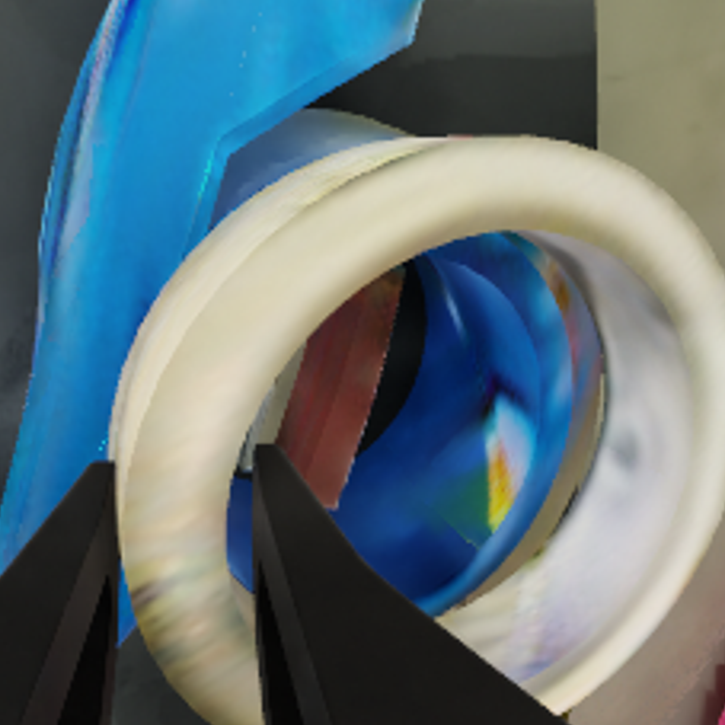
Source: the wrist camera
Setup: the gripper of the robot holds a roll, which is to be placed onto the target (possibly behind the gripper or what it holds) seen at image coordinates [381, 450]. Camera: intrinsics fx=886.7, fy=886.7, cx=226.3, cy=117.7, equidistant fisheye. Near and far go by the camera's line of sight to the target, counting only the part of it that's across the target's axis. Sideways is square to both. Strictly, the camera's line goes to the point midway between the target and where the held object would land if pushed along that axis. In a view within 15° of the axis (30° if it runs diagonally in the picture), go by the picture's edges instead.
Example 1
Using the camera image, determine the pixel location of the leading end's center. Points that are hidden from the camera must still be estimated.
(421, 438)

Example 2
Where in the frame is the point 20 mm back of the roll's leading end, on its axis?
(486, 481)

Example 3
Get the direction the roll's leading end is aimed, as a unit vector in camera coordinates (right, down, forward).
[-0.26, 0.01, 0.96]

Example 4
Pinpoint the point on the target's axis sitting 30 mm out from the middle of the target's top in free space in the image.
(455, 526)

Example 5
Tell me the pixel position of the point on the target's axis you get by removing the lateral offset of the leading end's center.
(418, 489)

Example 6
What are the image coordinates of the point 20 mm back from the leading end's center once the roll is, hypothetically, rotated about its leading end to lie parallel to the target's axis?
(479, 490)

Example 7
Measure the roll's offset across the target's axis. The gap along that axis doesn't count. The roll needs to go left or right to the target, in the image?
Left

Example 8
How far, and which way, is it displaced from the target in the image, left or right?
6 mm right

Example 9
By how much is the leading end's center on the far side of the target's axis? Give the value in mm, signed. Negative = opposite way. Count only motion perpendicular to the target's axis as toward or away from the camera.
-7

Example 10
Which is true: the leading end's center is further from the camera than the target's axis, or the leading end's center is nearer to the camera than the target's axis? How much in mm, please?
nearer, 7 mm

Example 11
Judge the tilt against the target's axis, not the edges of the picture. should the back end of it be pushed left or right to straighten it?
left

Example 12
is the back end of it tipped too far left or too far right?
right

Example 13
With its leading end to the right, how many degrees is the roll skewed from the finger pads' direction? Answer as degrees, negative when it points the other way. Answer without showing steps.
-14

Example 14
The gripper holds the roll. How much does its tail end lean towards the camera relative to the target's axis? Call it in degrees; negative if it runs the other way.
1
